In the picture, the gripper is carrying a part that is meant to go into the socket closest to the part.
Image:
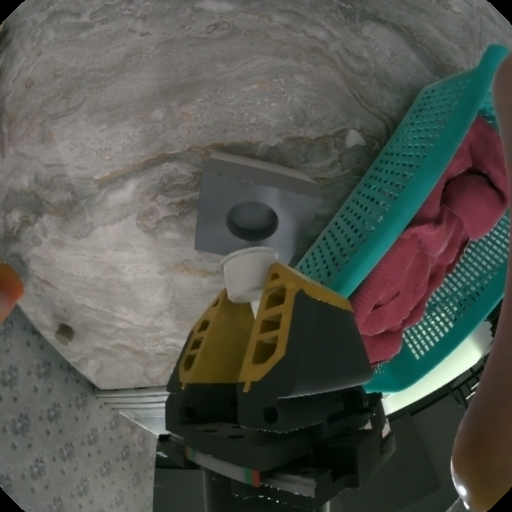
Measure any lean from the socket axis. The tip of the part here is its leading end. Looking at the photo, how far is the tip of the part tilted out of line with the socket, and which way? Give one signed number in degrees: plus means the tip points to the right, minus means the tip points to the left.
-15.3°
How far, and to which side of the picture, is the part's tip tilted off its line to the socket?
15.3° to the left
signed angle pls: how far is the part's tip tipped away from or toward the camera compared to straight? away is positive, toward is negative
-18.7°
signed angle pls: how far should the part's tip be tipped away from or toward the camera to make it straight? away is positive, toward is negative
+18.7°
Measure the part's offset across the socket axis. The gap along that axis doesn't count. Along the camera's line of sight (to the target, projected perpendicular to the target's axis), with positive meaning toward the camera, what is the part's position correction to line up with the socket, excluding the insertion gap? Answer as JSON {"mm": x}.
{"mm": -6.8}
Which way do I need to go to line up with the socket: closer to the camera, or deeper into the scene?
Deeper into the scene.
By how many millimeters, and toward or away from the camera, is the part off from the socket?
6.8 mm toward the camera.
